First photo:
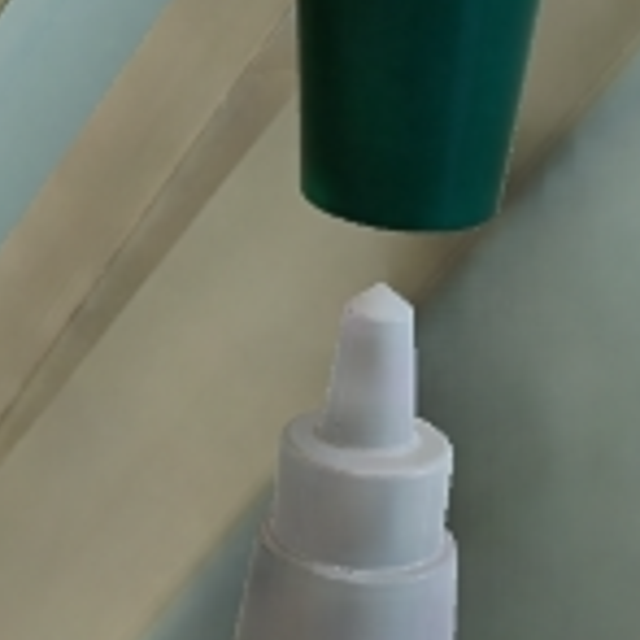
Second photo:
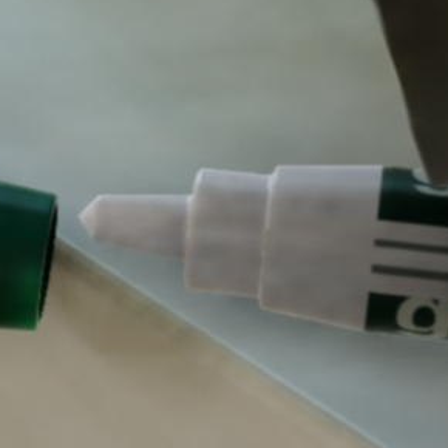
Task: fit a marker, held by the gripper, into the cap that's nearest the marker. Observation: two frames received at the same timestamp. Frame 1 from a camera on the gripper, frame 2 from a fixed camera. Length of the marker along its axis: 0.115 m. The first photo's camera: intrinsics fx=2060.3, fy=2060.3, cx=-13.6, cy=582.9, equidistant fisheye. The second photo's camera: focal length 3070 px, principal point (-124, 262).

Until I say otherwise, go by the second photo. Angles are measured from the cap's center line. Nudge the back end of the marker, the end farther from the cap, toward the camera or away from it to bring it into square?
Away from it
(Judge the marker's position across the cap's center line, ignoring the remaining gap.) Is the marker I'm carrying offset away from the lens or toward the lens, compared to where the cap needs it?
It's offset toward the lens.
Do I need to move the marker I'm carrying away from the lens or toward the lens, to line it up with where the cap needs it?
I need to move it away from the lens.
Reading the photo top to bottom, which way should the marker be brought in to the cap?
Toward the bottom
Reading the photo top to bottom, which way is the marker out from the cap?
Toward the top
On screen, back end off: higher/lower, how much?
Higher, 2°
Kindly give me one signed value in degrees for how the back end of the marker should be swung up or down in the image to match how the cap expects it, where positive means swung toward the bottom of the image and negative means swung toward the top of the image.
+2°
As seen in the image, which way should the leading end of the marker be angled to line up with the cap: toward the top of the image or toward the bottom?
top
